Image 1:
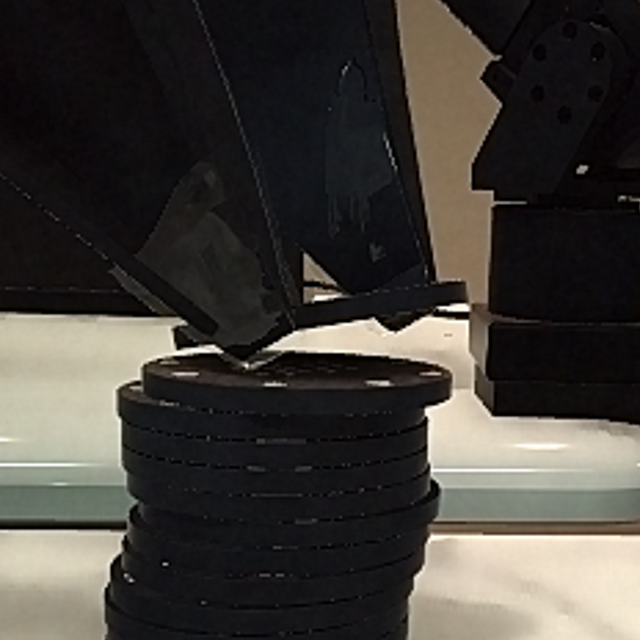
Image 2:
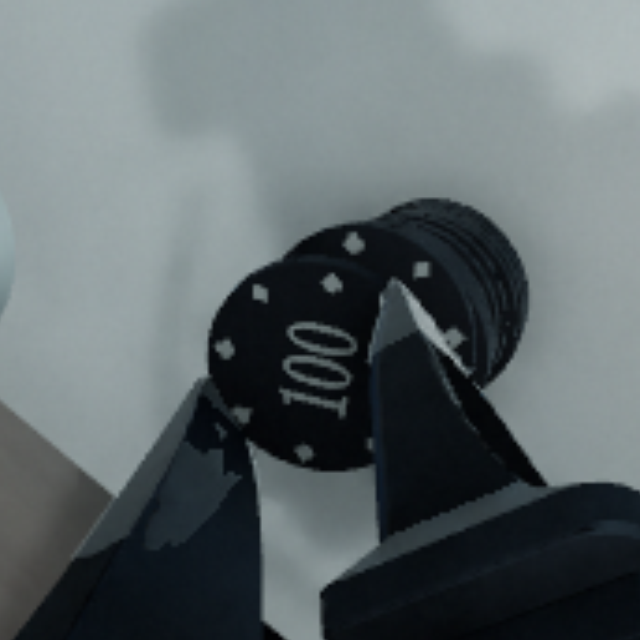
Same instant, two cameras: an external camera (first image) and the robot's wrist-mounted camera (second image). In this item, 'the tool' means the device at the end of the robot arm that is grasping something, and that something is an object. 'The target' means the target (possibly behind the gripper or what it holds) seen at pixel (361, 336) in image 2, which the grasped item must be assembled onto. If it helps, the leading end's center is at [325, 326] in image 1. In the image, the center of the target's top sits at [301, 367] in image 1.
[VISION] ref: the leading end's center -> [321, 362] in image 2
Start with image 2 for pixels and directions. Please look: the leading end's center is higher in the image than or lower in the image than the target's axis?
Lower
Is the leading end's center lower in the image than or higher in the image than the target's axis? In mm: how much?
Lower, 3.5 mm
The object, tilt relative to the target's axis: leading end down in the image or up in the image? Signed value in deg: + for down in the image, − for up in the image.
-10
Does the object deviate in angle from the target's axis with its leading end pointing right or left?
Left
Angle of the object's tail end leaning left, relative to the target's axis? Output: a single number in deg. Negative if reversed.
-7
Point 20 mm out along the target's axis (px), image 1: [303, 207]
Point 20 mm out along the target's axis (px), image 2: [321, 374]
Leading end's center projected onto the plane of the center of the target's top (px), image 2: [331, 353]
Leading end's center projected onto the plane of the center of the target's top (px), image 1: [324, 362]
